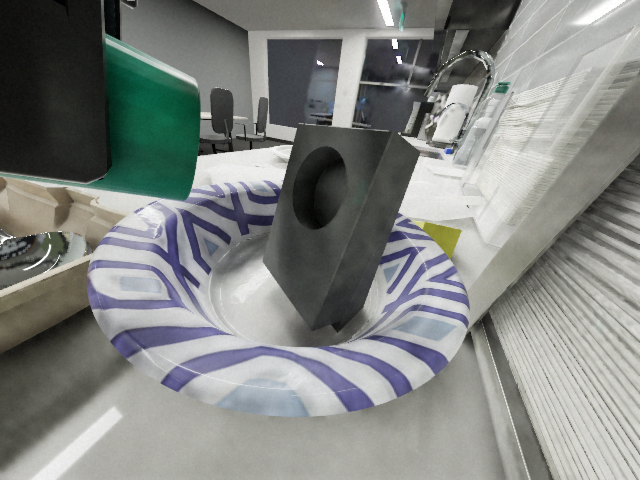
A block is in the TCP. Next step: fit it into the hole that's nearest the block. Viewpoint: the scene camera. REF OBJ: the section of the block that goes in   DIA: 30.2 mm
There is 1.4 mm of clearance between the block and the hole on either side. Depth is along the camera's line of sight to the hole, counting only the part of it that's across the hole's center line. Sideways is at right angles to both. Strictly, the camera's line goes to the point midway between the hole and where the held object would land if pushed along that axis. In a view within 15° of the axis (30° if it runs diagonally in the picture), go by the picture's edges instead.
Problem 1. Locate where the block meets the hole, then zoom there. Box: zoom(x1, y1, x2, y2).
zoom(70, 20, 380, 330)
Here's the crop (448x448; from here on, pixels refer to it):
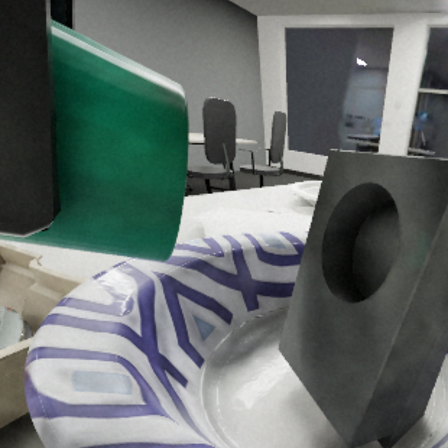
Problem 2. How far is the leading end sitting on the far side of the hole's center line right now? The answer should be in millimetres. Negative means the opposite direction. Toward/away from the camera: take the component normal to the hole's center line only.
4
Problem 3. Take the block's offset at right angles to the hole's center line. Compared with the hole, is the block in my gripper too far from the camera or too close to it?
It's too far from the camera.
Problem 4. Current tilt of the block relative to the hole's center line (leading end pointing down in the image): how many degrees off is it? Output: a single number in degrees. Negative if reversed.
0
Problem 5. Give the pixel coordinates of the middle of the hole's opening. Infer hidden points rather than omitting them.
(354, 244)
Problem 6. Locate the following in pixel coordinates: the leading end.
(172, 180)
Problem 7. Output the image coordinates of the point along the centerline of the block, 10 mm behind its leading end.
(97, 157)
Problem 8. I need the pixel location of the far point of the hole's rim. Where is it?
(323, 235)
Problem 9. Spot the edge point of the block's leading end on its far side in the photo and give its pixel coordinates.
(162, 179)
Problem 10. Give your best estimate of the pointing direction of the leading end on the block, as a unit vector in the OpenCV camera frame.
[0.74, 0.03, 0.68]
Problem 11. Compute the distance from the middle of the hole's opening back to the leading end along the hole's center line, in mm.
42 mm
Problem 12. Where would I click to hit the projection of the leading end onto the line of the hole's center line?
(173, 196)
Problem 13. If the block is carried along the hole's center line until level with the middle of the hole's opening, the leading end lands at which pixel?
(349, 233)
